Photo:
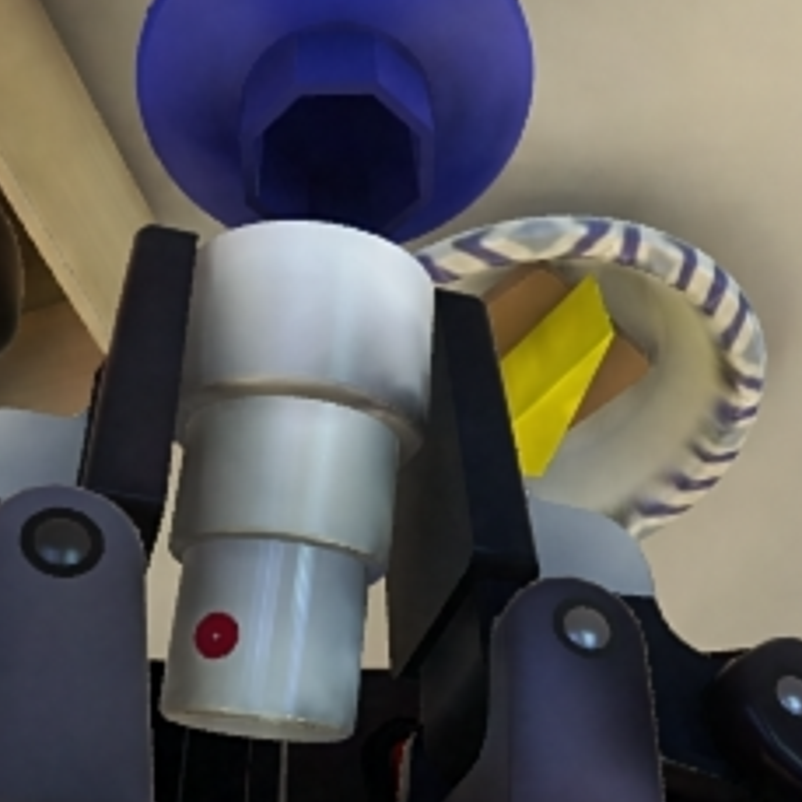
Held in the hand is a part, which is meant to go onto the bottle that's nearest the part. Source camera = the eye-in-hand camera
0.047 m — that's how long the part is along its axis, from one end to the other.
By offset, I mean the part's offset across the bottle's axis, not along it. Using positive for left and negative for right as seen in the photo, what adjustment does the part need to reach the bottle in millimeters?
-3 mm

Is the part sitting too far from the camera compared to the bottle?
Yes

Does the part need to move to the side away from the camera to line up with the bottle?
No

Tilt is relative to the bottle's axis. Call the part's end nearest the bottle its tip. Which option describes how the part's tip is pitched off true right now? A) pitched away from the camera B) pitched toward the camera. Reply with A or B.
B

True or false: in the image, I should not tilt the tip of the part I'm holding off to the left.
False
